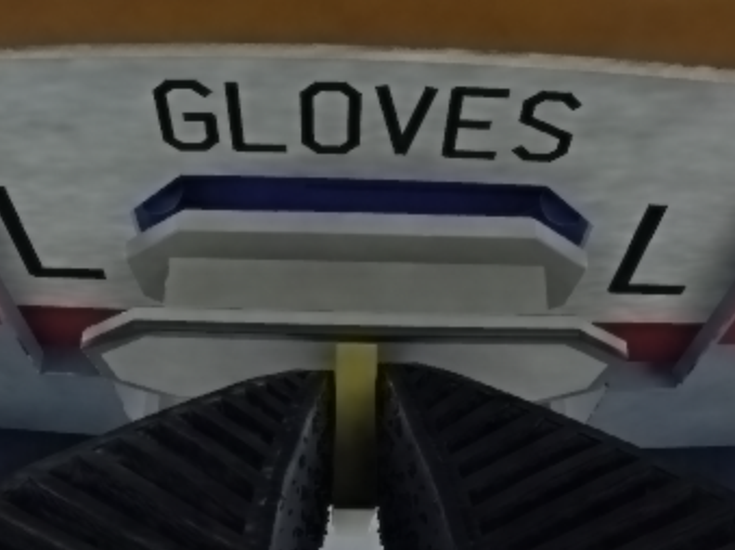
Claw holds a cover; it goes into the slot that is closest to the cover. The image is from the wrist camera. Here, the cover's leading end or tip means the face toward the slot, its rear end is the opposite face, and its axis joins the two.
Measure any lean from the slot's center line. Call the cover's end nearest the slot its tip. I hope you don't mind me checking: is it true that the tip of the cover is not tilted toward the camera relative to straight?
No
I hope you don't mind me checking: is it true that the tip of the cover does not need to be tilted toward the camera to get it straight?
Yes
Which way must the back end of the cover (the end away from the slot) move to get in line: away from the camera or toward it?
Toward it
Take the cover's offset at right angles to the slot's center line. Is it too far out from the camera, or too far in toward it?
Too far in toward the camera, 10 mm.
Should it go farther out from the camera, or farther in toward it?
Farther out from the camera, 10 mm.
